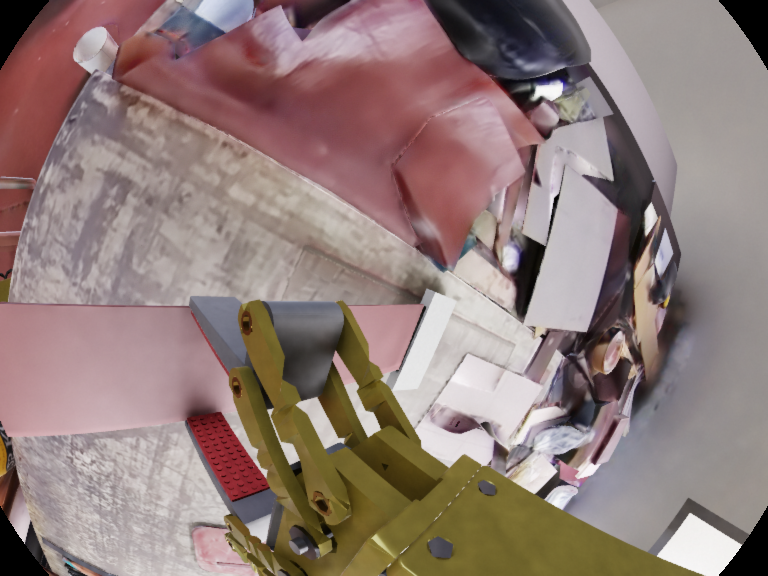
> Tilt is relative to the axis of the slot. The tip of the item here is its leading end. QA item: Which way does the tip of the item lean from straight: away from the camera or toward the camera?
The tip leans 3° away from the camera.

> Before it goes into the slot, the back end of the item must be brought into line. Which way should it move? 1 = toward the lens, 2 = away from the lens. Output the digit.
2

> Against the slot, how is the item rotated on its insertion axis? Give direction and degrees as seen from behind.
Clockwise 3°

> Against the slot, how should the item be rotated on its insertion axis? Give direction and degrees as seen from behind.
Anticlockwise 3°

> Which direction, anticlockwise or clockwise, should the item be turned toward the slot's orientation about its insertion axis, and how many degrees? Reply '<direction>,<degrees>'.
anticlockwise,3

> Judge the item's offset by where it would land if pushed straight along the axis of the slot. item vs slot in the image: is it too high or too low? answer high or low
high

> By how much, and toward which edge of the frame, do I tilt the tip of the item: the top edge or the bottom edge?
11° toward the bottom edge

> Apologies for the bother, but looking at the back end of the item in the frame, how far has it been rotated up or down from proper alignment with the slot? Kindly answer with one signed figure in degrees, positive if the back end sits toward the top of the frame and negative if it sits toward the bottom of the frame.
-11°

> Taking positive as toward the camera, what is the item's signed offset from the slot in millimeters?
+5.5 mm

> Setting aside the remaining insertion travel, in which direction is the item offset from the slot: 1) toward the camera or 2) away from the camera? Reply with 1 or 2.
1

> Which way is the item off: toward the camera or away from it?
Toward the camera, 5.5 mm.
